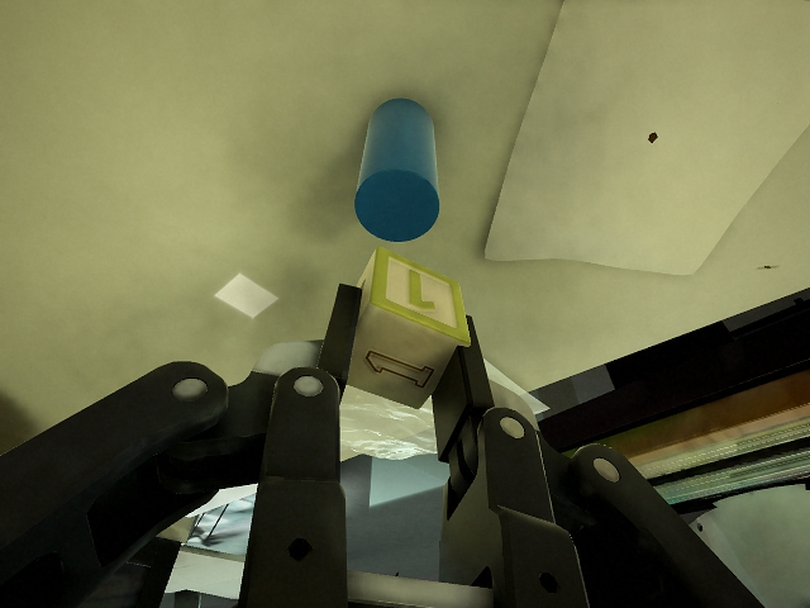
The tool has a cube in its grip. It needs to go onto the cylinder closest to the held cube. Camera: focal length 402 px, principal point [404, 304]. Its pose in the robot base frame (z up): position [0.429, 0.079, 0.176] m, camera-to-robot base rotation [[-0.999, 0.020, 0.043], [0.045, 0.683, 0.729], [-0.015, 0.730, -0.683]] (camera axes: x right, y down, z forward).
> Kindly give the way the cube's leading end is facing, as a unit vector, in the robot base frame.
[0.01, 0.18, -0.98]

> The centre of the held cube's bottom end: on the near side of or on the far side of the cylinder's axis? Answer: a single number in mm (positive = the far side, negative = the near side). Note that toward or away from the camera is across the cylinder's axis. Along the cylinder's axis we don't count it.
18.5

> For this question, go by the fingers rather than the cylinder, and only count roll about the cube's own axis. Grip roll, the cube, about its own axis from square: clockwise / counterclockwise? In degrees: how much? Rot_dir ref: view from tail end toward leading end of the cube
Clockwise, 10°

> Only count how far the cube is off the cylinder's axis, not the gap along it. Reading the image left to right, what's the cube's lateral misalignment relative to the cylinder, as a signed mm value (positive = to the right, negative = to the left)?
+1.9 mm

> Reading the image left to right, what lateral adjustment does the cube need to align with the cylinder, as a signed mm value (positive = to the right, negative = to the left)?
-1.9 mm

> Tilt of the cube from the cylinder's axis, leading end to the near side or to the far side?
Far side

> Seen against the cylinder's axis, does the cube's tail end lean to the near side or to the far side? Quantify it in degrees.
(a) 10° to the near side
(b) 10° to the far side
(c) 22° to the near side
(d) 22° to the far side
a

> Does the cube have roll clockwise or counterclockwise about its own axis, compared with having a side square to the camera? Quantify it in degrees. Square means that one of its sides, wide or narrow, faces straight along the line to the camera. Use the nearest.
Clockwise, 24°

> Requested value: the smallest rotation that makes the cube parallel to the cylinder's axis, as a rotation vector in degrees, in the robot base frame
[-10, 1, 0]

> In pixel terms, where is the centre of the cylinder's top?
[397, 209]

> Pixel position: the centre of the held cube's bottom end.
[399, 298]

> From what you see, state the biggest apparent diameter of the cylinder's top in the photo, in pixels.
85 px

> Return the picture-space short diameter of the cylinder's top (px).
72 px

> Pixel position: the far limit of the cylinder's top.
[395, 243]

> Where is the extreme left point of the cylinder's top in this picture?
[354, 207]

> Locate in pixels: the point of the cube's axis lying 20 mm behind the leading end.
[397, 339]

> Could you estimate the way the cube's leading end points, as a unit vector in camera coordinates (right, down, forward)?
[0.01, -0.59, 0.80]

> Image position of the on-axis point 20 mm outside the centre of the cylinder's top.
[395, 246]

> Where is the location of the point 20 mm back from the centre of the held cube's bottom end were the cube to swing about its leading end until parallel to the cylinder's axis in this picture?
[397, 347]

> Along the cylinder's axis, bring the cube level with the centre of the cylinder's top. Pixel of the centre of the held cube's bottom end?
[400, 251]
